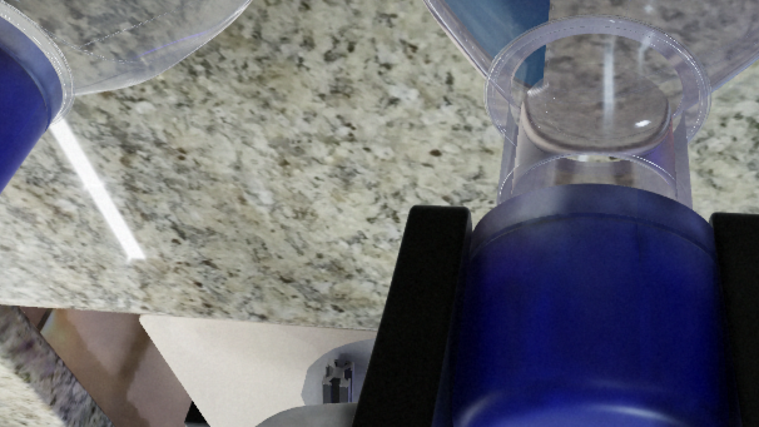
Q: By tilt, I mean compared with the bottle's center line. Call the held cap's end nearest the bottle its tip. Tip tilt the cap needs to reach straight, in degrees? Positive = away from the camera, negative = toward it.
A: +3.6°

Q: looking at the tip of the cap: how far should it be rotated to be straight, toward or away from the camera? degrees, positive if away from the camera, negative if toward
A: +3.6°

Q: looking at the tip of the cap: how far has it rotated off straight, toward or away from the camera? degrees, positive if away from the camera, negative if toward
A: -3.6°
